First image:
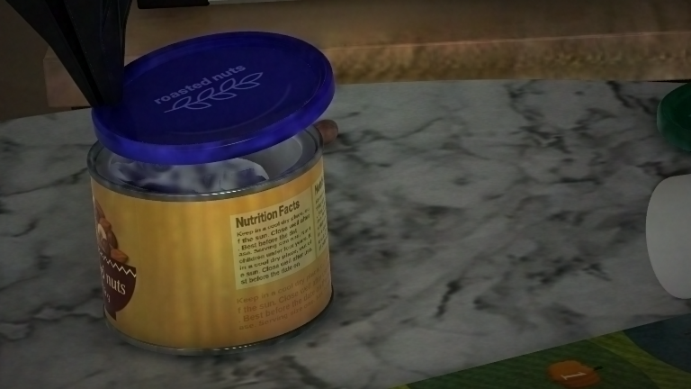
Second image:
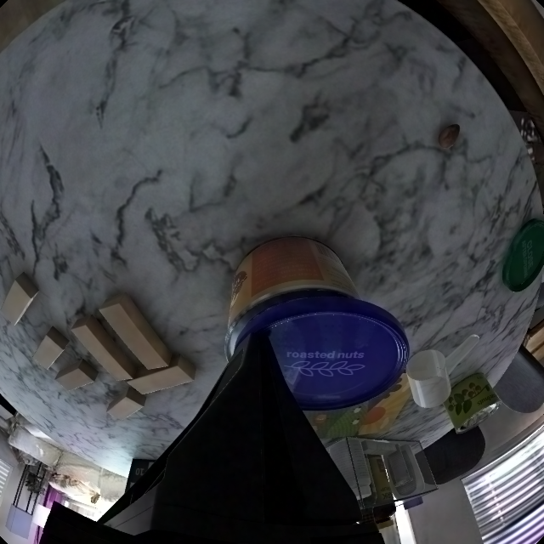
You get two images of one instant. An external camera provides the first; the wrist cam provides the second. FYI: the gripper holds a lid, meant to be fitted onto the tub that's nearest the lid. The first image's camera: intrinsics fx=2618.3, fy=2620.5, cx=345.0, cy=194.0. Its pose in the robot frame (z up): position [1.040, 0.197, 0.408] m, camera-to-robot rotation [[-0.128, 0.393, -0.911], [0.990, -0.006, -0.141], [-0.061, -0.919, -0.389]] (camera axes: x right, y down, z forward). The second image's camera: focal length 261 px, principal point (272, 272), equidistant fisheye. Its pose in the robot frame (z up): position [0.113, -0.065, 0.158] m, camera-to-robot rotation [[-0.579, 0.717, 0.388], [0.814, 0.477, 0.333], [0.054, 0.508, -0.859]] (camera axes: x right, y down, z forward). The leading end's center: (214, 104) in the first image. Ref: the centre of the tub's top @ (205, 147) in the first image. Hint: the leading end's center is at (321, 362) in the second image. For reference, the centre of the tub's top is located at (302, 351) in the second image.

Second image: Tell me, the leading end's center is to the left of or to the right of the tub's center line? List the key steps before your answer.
Leading end at (321, 362), tub at (302, 351)
Gap along the axis ≈ 13.0 mm
Pushed straight on, it lands at (317, 343)
Its miss has a component of 15.9 px to the right
Scale that way ≈ 1.85 px/mm
Offset = 15.9 / 1.85 = 8.6 mm
=> Right
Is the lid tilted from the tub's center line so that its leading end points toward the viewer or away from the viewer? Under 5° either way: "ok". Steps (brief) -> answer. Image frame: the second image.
If it were straight, the lid would be seen about 52° from end-on
It's seen about 54° from end-on
Its rear end leans 54 - 52 = 2° away from the viewer, so its leading end points toward the viewer
=> ok
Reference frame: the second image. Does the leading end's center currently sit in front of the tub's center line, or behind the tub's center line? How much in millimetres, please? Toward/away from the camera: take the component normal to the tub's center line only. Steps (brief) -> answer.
The second image: leading end at (321, 362), tub at (302, 351)
The first image: leading end at (214, 104), tub at (205, 147)
Let g be the gap along the axis, d the offset away from the second image's camera, and s the offset to the right in the second image
s ≈ 8.6 mm
In the second image it looks 7.2 mm out along the axis: 0.76 g + 0.65 d - 0.03 s = 7.2
In the first image it looks 15.1 mm out along the axis: 0.93 g - 0.29 d + 0.22 s = 15.1
Solving: g = 13.0 mm, d = -3.8 mm
=> In front, 3.8 mm
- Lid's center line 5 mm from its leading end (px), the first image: (211, 92)
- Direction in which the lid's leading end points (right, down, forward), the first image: [0.15, 0.86, 0.49]
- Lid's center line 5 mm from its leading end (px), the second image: (322, 370)
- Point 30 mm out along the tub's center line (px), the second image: (311, 397)
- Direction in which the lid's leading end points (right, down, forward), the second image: [0.08, -0.56, 0.82]
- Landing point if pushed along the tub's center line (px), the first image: (217, 138)
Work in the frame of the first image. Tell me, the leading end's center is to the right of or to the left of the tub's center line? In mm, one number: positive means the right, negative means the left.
4.6
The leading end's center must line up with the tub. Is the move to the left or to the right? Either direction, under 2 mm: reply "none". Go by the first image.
Left
